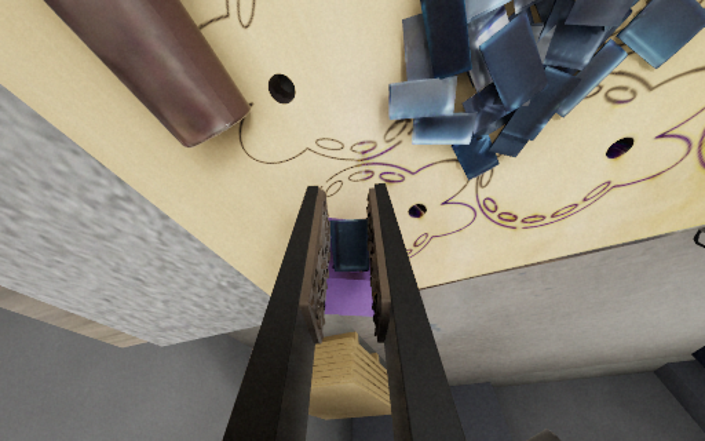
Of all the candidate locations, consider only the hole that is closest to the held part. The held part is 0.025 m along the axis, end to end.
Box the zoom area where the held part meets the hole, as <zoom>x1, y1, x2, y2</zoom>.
<zoom>270, 190, 410, 330</zoom>
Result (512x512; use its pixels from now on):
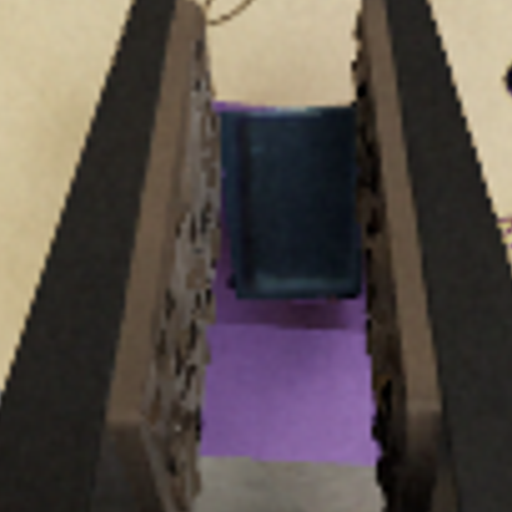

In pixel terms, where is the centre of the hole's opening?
(295, 289)

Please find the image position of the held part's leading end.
(299, 296)

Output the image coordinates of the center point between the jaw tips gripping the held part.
(284, 83)

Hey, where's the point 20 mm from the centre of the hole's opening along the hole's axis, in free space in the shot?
(318, 185)

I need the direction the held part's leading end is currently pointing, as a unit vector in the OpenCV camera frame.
[0.06, 0.92, 0.38]

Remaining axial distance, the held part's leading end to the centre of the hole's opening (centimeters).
0.52 cm

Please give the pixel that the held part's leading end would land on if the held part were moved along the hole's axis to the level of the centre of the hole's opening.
(293, 321)

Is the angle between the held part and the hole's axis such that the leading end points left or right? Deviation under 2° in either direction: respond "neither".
Right

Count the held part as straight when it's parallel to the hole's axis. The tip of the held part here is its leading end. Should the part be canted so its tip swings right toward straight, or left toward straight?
Left

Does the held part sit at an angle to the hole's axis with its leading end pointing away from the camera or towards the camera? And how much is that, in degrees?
Towards, 17.9°

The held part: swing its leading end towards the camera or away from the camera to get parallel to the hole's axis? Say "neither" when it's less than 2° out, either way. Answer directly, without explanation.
Away

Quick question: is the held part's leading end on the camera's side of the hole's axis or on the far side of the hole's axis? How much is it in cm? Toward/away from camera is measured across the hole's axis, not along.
Camera's side, 0.48 cm

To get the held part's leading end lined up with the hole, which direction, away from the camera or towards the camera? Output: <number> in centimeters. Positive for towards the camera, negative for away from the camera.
-0.48
